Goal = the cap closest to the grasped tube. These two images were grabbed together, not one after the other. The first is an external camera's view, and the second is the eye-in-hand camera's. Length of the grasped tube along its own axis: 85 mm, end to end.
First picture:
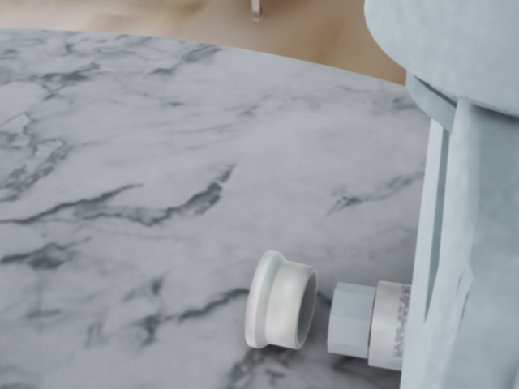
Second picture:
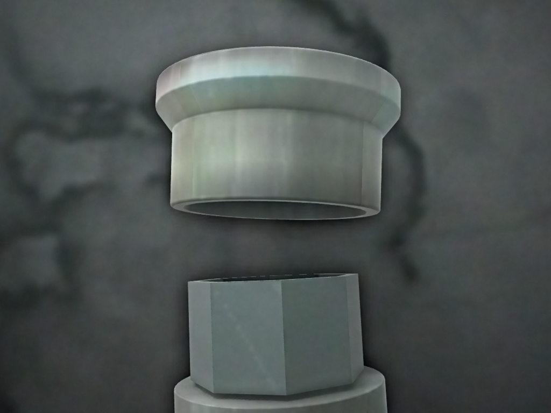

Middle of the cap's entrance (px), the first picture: [307, 308]
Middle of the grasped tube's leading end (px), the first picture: [332, 316]
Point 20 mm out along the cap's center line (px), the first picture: [364, 320]
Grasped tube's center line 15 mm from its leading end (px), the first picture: [376, 323]
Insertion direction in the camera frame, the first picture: [-0.95, -0.17, 0.26]
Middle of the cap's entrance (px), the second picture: [275, 211]
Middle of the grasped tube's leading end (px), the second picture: [273, 277]
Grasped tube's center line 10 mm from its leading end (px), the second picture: [277, 349]
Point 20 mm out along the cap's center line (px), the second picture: [271, 358]
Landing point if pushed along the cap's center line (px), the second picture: [275, 212]
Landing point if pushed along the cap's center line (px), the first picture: [307, 311]
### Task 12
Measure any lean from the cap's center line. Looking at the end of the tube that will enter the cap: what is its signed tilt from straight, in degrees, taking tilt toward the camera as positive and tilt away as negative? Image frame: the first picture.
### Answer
3°
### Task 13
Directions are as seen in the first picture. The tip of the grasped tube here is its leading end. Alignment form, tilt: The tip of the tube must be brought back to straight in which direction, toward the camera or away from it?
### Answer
The tip must be brought back 3° away from the camera.
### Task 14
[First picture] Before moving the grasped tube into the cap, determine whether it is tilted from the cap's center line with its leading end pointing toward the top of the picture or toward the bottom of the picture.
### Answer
Down
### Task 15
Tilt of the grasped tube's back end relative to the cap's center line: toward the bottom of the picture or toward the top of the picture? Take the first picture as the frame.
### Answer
Up
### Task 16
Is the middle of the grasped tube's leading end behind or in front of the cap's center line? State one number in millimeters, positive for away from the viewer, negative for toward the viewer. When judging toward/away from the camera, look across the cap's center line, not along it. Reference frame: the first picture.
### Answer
1.3
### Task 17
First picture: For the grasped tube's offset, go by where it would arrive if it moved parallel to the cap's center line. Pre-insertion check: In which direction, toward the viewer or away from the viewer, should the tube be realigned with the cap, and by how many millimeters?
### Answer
Toward the viewer, 1.3 mm
